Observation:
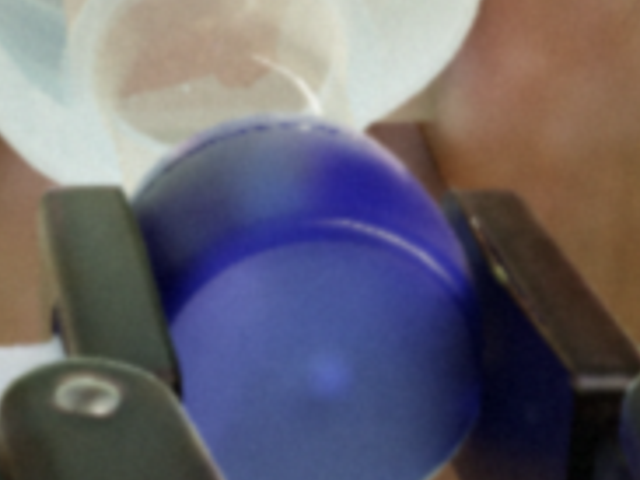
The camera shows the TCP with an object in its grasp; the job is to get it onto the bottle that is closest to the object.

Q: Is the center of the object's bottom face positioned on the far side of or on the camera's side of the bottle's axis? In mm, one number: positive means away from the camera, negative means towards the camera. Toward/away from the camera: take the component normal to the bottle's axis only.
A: -0.1

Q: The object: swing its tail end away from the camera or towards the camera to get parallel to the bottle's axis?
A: away

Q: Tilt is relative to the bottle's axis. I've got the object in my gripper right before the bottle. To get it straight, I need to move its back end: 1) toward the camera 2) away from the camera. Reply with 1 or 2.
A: 2

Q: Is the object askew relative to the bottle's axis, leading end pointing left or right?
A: left

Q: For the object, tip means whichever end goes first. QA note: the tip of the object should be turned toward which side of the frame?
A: Right

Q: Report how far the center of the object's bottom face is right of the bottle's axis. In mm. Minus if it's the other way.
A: +0.5

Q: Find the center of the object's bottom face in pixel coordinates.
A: (268, 253)

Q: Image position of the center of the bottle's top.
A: (243, 174)

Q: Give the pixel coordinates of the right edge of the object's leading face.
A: (426, 214)

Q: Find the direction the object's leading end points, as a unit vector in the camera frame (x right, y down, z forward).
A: [-0.01, -0.37, 0.93]

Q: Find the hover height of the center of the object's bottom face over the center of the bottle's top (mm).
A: 13.4 mm

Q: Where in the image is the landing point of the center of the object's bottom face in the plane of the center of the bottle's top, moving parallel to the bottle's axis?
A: (248, 172)

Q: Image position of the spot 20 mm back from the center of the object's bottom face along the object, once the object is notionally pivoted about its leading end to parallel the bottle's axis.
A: (304, 397)

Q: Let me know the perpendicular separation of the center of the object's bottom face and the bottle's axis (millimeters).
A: 0.5 mm
